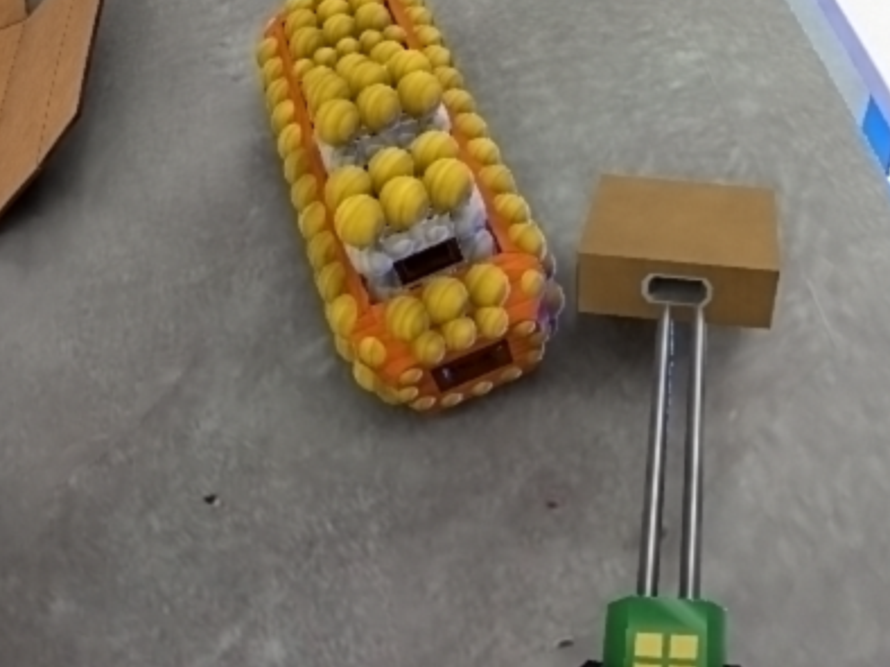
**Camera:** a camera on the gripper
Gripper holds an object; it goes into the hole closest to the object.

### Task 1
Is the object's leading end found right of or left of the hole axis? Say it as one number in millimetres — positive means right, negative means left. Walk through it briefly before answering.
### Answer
Leading end at (682, 306), hole at (676, 290)
Gap along the axis ≈ 12.8 mm
Pushed straight in, it lands at (685, 278)
Its miss has a component of 7.1 px right
Scale that way ≈ 3.83 px/mm
Offset = 7.1 / 3.83 = 1.9 mm
Answer: 1.9

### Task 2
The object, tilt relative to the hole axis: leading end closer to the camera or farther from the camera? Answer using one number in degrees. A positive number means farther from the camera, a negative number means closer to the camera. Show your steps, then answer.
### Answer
If it were straight, the object would be seen about 35° from end-on
It's seen about 45° from end-on
Its tail end leans 45 - 35 = 10° farther from the camera, so its leading end points closer to the camera
Answer: -10

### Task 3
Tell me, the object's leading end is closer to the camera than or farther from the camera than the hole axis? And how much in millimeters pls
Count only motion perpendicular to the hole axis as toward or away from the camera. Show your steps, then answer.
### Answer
Leading end at (682, 306), hole at (676, 290)
Gap along the axis ≈ 12.8 mm
Pushed straight in, it lands at (685, 278)
Its miss has a component of 12.7 px closer to the camera
Scale that way ≈ 3.19 px/mm
Offset = 12.7 / 3.19 = 4.0 mm
Answer: closer, 4.0 mm

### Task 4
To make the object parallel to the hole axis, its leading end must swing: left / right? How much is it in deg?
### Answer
right, 3 deg

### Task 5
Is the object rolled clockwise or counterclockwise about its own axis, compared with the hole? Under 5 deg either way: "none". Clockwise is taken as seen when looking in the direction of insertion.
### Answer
none
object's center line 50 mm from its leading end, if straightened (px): (667, 447)
